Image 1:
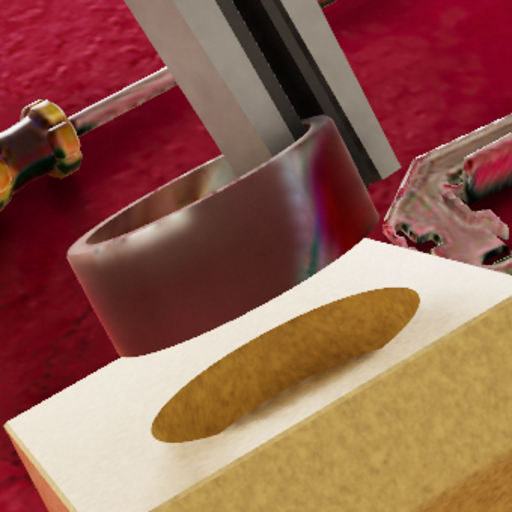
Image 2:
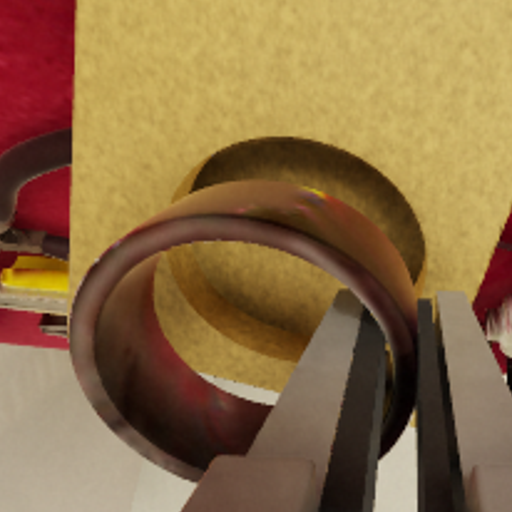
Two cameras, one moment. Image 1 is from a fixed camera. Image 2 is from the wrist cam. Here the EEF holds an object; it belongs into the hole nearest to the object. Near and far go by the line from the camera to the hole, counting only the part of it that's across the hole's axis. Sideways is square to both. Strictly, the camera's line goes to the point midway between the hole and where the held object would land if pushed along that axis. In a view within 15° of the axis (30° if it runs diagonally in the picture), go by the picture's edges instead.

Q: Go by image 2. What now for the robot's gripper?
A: Swing the object's tail end 2.7 degrees away from the camera, pivoting on its leading end. Shift the object 2.6 mm toward the camera. Then guide it straight in.
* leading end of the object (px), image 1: [248, 282]
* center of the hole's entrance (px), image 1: [285, 361]
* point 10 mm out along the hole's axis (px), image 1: [256, 305]
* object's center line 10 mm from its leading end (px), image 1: [218, 224]
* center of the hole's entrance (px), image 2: [295, 260]
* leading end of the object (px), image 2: [274, 311]
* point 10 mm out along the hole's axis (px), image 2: [283, 285]
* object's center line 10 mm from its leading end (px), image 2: [257, 343]
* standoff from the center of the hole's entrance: 14.3 mm
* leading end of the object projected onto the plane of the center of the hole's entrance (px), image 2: [292, 273]
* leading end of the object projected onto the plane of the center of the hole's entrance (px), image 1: [289, 364]
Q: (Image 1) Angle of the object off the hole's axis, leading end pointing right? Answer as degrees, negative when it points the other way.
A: 0.8
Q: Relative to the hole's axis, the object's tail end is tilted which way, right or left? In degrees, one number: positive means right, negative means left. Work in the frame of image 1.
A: -0.8
